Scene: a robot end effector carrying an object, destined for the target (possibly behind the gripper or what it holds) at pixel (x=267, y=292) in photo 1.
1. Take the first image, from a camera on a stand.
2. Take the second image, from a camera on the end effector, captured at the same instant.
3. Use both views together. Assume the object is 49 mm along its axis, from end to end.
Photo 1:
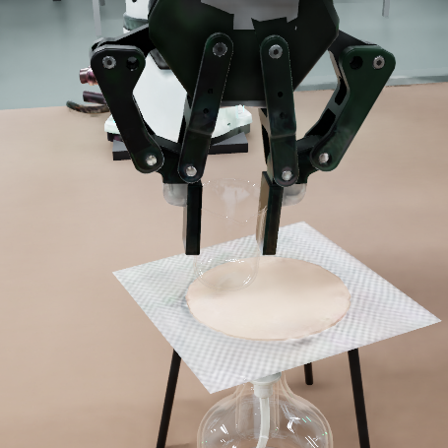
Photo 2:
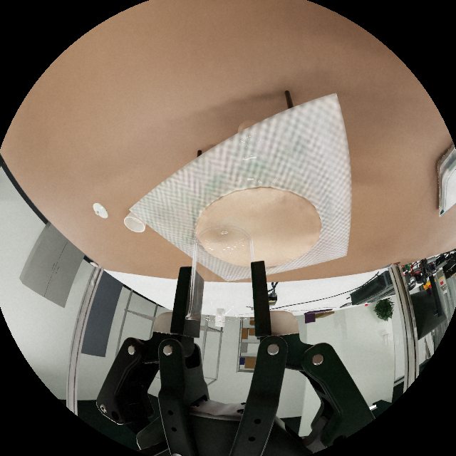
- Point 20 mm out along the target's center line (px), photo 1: (267, 258)
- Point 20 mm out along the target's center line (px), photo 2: (259, 268)
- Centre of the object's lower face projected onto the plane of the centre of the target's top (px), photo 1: (224, 283)
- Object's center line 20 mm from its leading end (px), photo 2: (223, 267)
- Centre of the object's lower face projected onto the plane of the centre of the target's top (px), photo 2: (224, 230)
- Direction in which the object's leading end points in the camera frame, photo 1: [-0.02, 0.79, 0.62]
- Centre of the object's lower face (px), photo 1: (224, 276)
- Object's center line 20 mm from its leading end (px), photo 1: (227, 245)
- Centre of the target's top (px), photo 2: (258, 240)
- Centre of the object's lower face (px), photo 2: (223, 236)
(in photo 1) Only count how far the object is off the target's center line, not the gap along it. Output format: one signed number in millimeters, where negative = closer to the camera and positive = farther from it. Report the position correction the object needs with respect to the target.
-9.7
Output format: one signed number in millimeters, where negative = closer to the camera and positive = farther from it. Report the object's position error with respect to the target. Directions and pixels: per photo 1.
9.7
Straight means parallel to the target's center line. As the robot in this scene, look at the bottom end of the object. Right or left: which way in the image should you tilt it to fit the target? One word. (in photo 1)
right
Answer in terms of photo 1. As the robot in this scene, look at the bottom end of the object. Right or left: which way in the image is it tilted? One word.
left
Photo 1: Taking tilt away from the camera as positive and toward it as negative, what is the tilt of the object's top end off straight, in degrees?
-7°
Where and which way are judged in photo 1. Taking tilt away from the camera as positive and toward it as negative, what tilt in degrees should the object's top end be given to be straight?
+7°
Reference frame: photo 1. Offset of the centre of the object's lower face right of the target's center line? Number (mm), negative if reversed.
-22.4
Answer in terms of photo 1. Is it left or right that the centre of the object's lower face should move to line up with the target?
Right
